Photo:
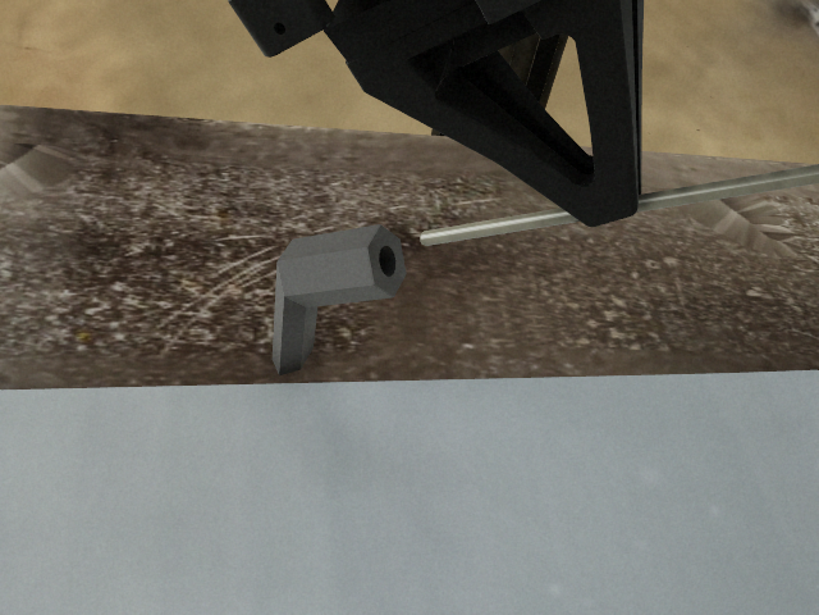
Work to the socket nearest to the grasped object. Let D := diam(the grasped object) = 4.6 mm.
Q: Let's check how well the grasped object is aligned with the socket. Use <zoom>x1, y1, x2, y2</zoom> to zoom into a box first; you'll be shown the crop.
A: <zoom>340, 150, 510, 320</zoom>
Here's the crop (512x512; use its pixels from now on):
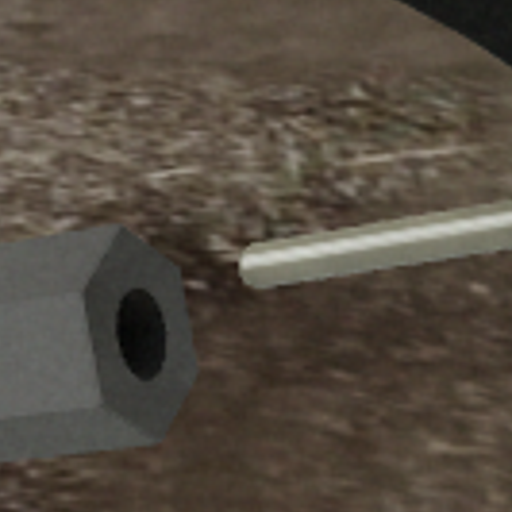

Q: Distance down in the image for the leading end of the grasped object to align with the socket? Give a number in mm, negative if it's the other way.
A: 5.2

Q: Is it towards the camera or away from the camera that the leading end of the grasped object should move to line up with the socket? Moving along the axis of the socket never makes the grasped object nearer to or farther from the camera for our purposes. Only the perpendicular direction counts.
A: Towards

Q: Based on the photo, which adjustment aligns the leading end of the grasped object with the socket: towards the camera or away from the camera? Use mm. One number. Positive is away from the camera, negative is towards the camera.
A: -2.6

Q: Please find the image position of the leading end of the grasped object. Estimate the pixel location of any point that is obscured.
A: [246, 267]

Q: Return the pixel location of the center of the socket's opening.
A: [142, 333]

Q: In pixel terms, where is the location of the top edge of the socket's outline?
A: [135, 286]

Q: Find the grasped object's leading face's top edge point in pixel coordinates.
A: [243, 245]

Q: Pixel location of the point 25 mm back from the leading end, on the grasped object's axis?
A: [468, 231]

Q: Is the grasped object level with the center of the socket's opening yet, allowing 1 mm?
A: No

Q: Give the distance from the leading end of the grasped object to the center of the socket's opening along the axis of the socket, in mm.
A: 12.1 mm

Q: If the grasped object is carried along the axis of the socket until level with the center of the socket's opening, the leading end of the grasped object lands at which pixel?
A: [147, 283]

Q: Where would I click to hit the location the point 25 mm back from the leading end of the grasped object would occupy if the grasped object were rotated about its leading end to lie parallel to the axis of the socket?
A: [467, 233]

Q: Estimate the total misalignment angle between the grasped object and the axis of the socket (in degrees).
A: 1°

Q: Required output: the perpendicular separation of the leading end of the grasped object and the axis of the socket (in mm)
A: 5.8 mm
